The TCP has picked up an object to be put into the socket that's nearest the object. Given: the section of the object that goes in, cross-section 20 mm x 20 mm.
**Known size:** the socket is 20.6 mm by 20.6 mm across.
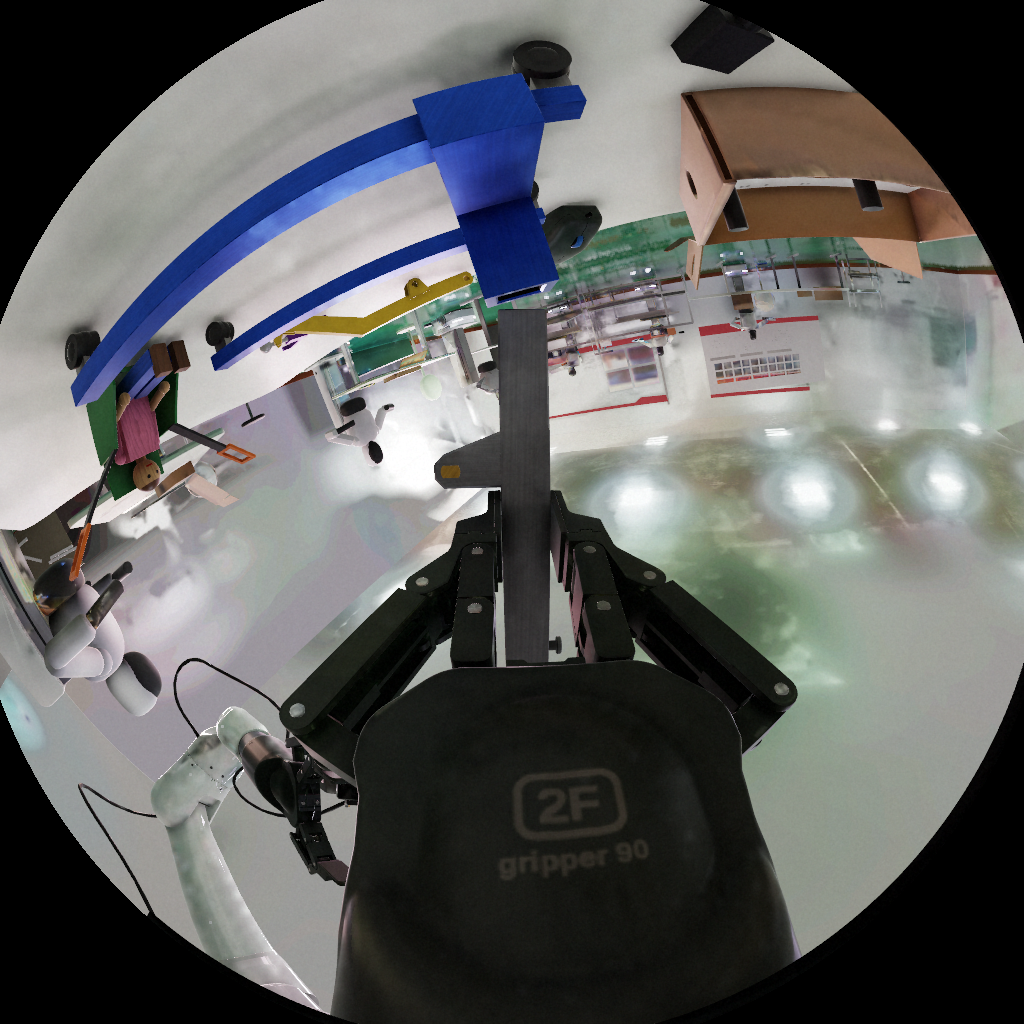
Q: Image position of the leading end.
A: (521, 316)
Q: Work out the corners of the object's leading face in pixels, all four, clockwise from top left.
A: (497, 308), (546, 308), (542, 323), (498, 323)
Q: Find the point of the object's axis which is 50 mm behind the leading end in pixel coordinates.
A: (523, 428)
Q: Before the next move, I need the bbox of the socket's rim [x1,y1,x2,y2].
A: [497, 284, 545, 303]
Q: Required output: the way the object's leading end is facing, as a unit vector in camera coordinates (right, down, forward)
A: [-0.02, -0.98, -0.18]
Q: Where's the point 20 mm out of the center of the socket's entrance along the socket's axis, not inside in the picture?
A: (533, 335)
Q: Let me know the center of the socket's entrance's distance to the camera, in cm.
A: 17.7 cm
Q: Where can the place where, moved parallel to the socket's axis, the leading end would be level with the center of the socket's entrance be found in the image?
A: (514, 294)
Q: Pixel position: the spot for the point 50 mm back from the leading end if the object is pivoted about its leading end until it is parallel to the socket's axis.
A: (552, 421)
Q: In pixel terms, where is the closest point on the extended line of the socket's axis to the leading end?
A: (527, 315)
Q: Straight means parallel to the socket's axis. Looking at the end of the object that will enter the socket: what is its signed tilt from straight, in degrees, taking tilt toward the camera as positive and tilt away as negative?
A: -16°
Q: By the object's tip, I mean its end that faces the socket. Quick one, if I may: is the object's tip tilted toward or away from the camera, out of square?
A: Away
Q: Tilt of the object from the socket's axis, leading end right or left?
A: Right
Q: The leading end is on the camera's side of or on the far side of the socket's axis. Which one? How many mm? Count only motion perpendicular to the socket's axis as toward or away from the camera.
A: Hard to tell from this view: somewhere between 17.0 mm to the camera's side and 2.0 mm to the camera's side. A closer look or another angle would help.
